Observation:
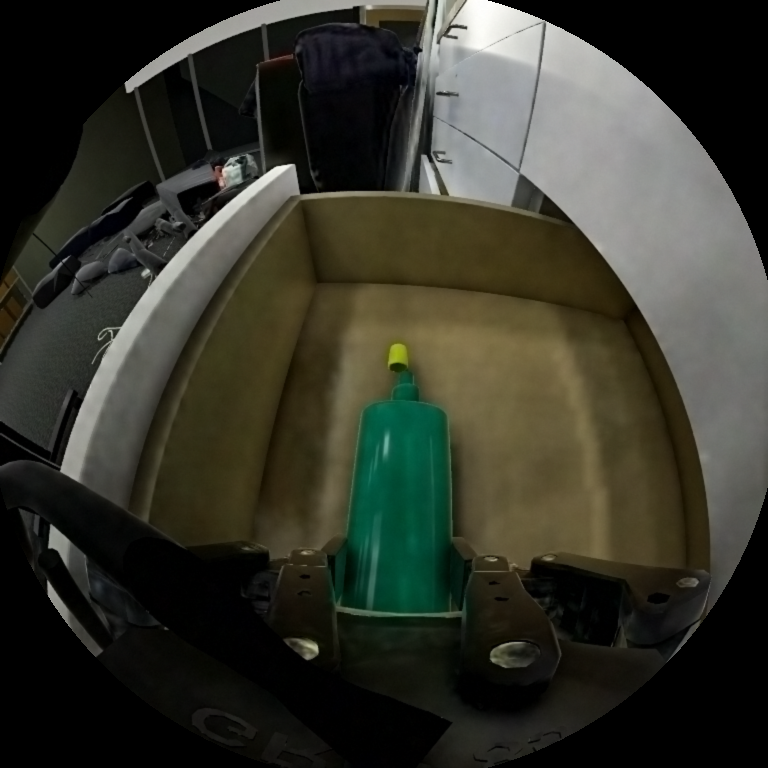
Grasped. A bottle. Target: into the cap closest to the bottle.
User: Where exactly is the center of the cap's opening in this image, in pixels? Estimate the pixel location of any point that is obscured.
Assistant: [398, 367]
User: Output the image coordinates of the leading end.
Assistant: [406, 375]
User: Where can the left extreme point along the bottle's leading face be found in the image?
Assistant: [398, 375]
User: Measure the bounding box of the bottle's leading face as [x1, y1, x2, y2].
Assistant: [398, 370, 413, 380]
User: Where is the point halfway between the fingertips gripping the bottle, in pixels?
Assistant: [398, 555]
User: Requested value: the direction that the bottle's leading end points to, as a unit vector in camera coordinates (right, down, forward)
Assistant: [0.06, -0.80, 0.60]
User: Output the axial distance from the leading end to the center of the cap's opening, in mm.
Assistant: 3.2
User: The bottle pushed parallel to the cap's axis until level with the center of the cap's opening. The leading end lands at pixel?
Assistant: [406, 371]
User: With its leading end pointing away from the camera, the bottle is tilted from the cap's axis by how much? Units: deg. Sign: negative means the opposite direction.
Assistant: 7
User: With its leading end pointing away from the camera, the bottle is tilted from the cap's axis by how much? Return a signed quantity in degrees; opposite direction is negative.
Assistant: 7
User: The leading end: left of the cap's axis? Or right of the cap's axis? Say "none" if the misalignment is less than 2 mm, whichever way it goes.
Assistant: Right
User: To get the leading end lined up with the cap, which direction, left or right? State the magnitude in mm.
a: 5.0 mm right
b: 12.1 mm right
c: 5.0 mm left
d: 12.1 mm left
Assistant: c
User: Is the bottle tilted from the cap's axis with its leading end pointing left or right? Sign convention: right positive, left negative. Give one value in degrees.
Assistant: 1
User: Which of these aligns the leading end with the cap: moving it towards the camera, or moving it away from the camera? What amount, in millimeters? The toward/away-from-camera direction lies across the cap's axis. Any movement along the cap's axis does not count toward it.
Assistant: 3.6 mm towards
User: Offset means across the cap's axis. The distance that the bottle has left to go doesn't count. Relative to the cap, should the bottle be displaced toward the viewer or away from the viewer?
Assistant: Toward the viewer
